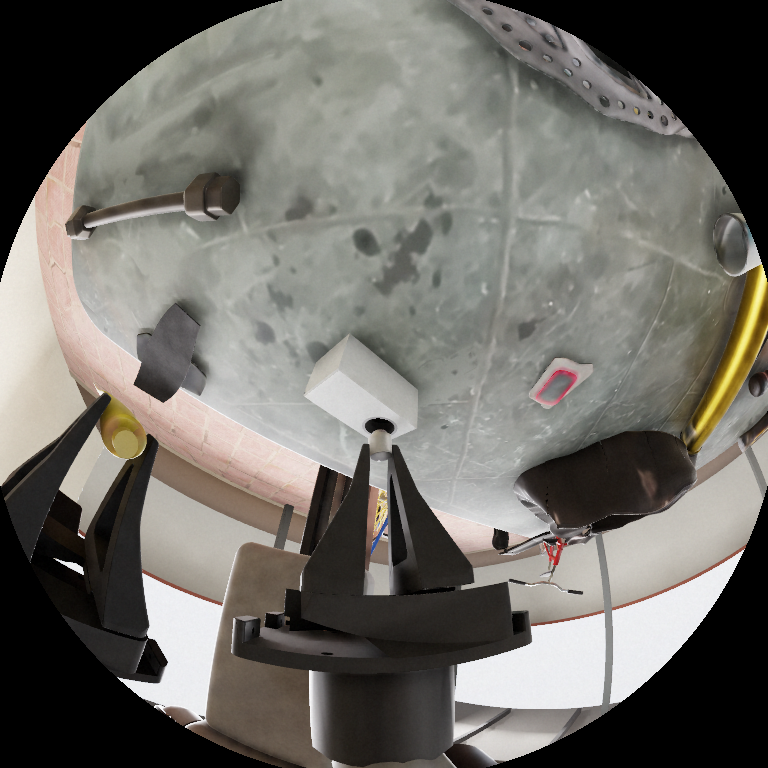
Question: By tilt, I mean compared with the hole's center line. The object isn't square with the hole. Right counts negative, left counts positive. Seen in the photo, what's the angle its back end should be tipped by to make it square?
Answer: 11°
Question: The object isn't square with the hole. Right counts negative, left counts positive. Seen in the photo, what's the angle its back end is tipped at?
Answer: -11°
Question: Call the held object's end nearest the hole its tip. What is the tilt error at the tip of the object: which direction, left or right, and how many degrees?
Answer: Left, 11°
